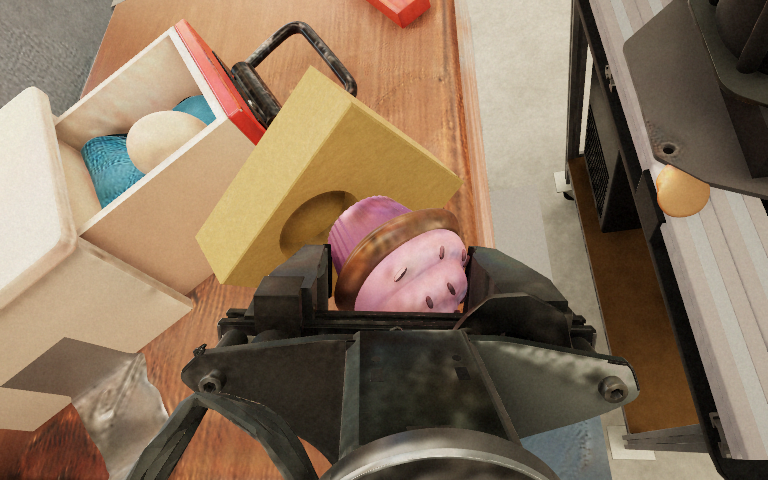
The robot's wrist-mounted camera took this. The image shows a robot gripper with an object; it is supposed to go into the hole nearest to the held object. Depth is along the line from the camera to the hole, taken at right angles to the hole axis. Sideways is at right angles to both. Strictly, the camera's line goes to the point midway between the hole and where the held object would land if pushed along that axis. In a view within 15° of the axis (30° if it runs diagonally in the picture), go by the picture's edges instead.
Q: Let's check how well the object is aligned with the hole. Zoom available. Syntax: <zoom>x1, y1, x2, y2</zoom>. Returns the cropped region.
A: <zoom>200, 80, 580, 460</zoom>
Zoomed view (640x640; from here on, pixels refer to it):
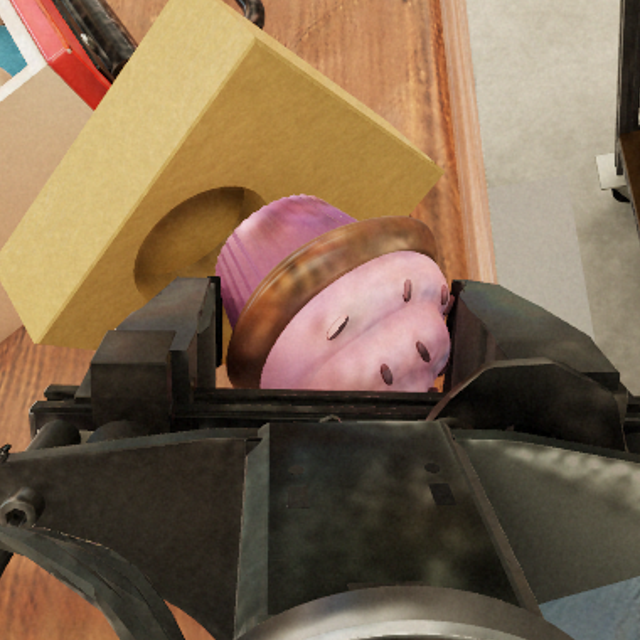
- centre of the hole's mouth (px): (205, 249)
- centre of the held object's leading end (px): (271, 244)
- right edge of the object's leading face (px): (324, 202)
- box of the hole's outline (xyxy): [133, 186, 269, 306]
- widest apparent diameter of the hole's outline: 155 px
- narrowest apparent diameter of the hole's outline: 95 px
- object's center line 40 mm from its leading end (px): (377, 374)
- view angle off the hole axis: 52°
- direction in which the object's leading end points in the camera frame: [-0.56, -0.67, 0.49]
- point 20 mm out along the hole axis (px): (245, 300)
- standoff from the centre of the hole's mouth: 21.8 mm
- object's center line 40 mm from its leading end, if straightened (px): (379, 369)
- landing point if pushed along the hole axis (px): (223, 189)

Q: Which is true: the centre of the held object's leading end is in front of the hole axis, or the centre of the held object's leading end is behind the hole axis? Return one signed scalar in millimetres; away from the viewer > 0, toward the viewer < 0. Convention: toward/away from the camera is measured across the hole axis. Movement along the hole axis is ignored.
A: -14.0

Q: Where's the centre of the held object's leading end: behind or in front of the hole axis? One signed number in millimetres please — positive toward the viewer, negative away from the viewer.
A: 14.0

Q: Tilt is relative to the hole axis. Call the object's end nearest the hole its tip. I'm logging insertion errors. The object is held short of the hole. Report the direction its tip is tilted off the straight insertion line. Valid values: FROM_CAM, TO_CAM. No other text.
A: TO_CAM

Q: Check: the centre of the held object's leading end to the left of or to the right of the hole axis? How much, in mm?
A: right, 13.1 mm
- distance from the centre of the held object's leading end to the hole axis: 19.1 mm
